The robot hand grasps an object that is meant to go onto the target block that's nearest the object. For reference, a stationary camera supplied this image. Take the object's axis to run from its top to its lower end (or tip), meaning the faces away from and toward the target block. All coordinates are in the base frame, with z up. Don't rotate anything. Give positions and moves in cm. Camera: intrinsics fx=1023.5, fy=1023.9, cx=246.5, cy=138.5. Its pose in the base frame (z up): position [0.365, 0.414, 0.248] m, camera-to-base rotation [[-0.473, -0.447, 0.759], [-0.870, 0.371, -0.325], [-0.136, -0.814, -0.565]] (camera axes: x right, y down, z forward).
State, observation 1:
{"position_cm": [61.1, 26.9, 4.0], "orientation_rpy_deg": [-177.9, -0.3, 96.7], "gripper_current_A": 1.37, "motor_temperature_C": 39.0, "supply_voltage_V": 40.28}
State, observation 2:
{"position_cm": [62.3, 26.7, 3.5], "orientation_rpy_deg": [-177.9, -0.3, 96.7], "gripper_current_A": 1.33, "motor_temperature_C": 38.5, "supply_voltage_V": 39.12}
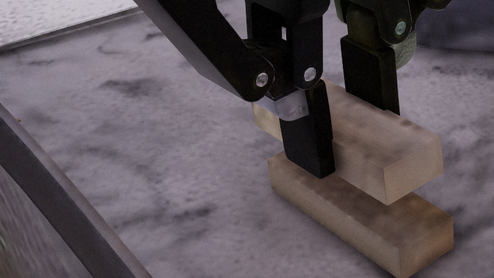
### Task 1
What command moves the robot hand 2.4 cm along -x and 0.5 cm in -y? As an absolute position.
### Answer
[59.9, 26.2, 3.5]

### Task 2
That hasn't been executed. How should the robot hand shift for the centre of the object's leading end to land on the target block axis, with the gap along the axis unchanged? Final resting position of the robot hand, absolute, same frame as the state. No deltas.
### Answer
[62.4, 26.4, 3.5]
